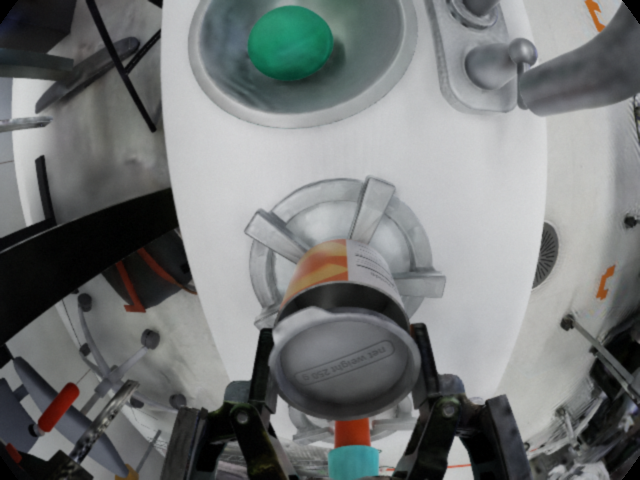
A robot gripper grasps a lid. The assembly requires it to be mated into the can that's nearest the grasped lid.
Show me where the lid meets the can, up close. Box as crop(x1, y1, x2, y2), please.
crop(220, 210, 490, 480)
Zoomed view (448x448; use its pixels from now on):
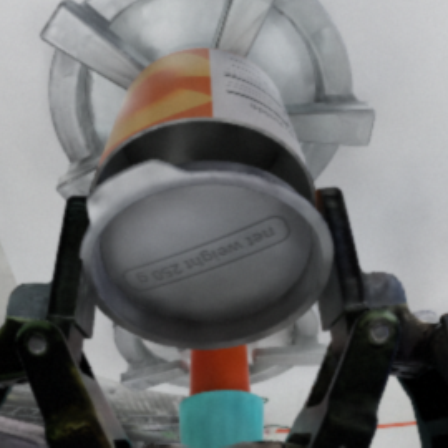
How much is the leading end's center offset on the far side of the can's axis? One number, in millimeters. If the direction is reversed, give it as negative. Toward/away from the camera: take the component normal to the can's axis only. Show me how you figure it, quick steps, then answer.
Leading end at (206, 254), can at (202, 217)
Gap along the axis ≈ 8.4 mm
Pushed straight in, it lands at (206, 233)
Its miss has a component of 16.2 px away from the camera
Scale that way ≈ 2.6 px/mm
Offset = 16.2 / 2.6 = 6.2 mm
So: 6.2
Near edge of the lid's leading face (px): (206, 160)
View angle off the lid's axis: 42°
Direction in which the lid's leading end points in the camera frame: [0.06, -0.27, 0.96]
